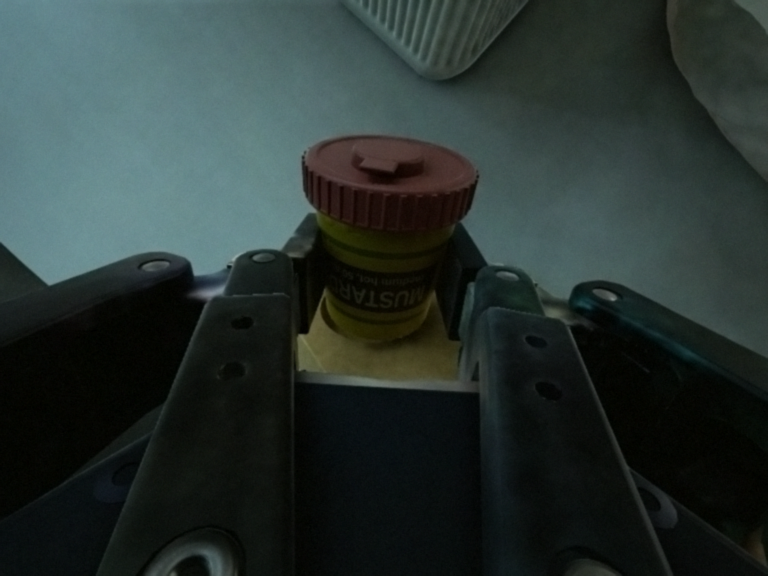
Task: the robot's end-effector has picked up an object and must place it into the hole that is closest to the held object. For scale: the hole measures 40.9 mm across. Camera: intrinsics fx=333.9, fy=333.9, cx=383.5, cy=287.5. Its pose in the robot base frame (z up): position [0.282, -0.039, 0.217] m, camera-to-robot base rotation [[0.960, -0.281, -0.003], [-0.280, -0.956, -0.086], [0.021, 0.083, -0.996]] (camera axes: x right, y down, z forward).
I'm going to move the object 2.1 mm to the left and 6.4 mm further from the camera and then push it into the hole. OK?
No. Swing the object's back end 3° further from the camera, pivoting on its leading end. Then make that move, and push it straight in.

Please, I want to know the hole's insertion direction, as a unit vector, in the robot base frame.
[-0.29, -0.81, -0.51]

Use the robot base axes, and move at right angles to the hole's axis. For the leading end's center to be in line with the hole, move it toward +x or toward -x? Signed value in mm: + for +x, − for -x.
-0.8

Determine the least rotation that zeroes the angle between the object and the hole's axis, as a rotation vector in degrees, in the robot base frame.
[-3, 0, 1]

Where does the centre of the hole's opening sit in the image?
[371, 306]

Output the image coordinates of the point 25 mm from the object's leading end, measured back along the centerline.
[382, 248]

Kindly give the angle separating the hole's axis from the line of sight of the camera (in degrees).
51

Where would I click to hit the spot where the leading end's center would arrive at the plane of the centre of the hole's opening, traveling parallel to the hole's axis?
[376, 317]

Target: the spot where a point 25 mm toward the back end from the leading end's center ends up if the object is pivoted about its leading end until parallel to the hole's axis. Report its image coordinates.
[381, 246]
